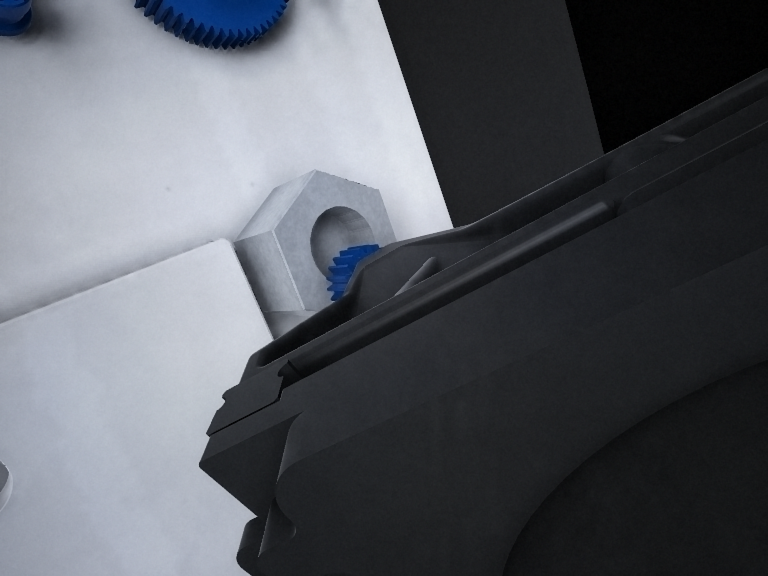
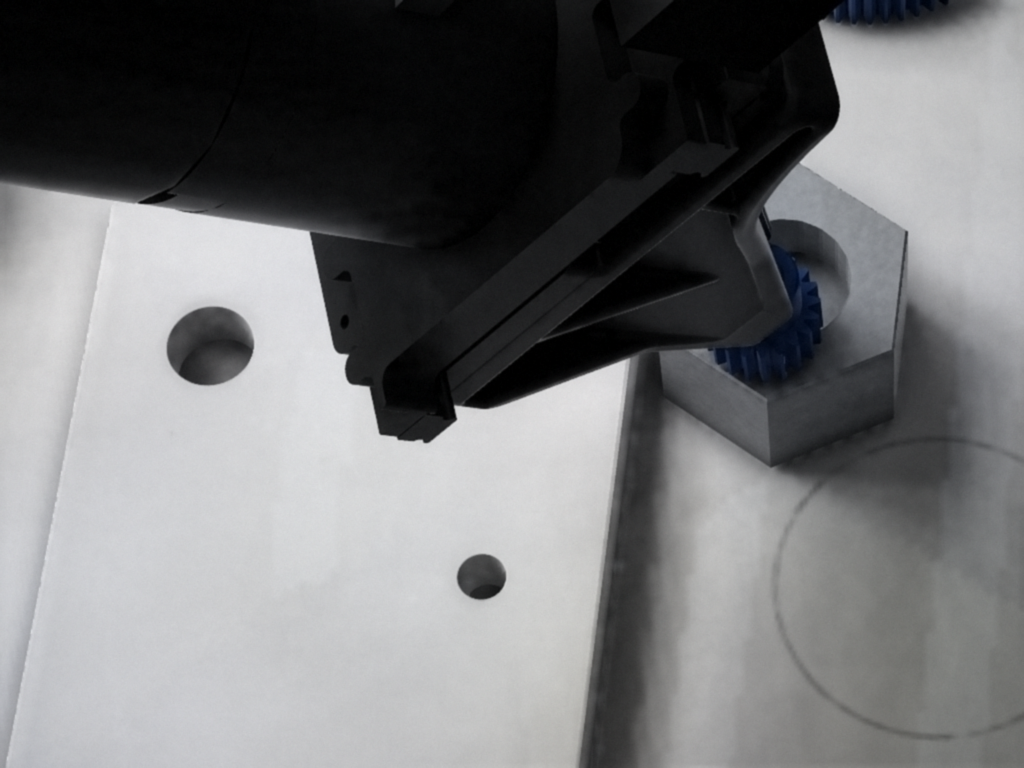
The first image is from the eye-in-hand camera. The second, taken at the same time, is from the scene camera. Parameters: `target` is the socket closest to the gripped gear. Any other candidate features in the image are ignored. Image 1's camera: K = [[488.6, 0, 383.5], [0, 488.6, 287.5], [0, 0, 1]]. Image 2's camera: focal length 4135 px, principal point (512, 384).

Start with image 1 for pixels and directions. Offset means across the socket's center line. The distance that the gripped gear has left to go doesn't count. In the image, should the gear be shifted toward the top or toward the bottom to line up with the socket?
Toward the top
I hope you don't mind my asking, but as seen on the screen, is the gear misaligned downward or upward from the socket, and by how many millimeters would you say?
Downward, 11.9 mm
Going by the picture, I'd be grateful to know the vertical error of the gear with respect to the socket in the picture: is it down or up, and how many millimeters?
Down, 11.9 mm
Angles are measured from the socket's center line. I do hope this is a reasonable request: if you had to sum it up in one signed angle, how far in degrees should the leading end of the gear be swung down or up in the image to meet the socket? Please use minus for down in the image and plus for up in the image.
-2°
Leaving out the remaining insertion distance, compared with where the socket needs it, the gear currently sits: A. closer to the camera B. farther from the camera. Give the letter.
B
